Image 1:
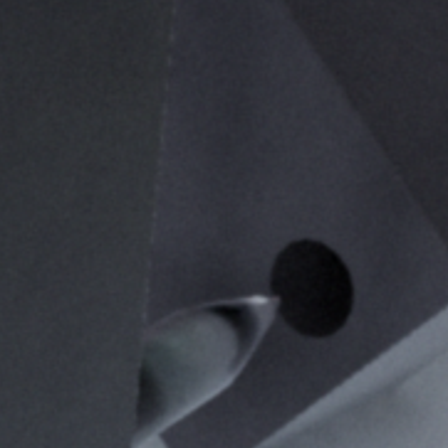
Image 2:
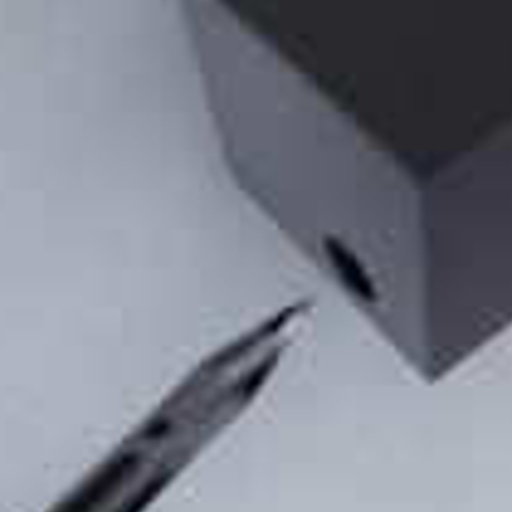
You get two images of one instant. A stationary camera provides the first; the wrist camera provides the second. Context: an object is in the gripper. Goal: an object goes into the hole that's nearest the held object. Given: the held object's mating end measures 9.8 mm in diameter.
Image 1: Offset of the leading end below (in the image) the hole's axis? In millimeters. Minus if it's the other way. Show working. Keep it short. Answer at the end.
Leading end at (277, 300), hole at (311, 289)
Gap along the axis ≈ 7.3 mm
Pushed straight in, it lands at (312, 287)
Its miss has a component of 1.0 px toward the top of the picture
Scale that way ≈ 8.09 px/mm
Offset = 1.0 / 8.09 = 0.1 mm
Answer: -0.1
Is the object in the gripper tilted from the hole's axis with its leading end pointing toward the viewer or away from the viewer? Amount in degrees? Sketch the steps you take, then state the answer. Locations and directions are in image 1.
If it were straight, the object would be seen about 39° from end-on
It's seen about 32° from end-on
Its back end leans 39 - 32 = 7° toward the viewer, so its leading end points away from the viewer
Answer: Away, 7°
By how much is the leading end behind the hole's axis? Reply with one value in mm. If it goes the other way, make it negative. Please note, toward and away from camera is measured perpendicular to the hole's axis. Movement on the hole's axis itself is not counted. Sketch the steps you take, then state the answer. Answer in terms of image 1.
Image 1: leading end at (277, 300), hole at (311, 289)
Image 2: leading end at (313, 296), hole at (349, 268)
Let g be the gap along the axis, d the offset away from image 1's camera, and s the offset downward in image 1
s ≈ -0.1 mm
In image 1 it looks 4.2 mm out along the axis: 0.61 g + 0.79 d = 4.2
In image 2 it looks 7.0 mm out along the axis: 0.96 g + 0.07 d + 0.27 s = 7.0
Solving: g = 7.3 mm, d = -0.4 mm
Answer: -0.4
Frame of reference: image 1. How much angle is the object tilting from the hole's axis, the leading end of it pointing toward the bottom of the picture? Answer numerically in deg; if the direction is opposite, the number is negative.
-6
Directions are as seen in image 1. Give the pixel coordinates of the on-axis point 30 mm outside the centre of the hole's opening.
(149, 351)
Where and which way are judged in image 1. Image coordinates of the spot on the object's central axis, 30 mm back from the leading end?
(143, 386)
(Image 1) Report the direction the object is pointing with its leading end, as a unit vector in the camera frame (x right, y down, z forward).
[0.51, -0.39, 0.76]
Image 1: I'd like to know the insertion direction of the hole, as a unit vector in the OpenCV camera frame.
[0.65, -0.32, 0.69]
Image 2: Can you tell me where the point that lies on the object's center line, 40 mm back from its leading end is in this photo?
(122, 482)
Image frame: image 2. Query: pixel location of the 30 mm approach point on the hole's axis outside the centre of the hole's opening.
(191, 380)
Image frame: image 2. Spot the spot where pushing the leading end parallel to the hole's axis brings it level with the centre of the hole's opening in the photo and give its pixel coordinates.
(351, 270)
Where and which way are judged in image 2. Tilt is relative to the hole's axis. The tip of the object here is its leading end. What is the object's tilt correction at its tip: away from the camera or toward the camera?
The tip needs 4° away from the camera.
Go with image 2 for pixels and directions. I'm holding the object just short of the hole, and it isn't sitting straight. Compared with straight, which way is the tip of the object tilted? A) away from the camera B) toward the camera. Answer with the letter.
B
